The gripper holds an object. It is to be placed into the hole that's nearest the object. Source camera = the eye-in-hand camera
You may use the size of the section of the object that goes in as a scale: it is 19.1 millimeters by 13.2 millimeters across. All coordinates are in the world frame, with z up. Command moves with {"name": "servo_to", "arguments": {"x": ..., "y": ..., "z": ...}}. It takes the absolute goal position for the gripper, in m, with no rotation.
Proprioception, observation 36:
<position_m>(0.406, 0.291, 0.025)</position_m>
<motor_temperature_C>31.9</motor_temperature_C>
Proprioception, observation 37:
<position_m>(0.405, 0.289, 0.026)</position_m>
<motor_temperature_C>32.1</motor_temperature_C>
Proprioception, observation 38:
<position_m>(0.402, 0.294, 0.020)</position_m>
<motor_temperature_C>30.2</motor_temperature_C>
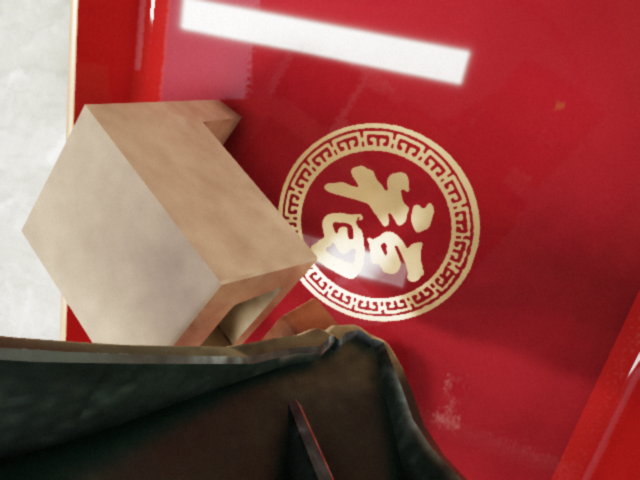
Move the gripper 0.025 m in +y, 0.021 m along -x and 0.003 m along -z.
{"name": "servo_to", "arguments": {"x": 0.381, "y": 0.319, "z": 0.017}}
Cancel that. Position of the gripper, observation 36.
(0.406, 0.291, 0.025)
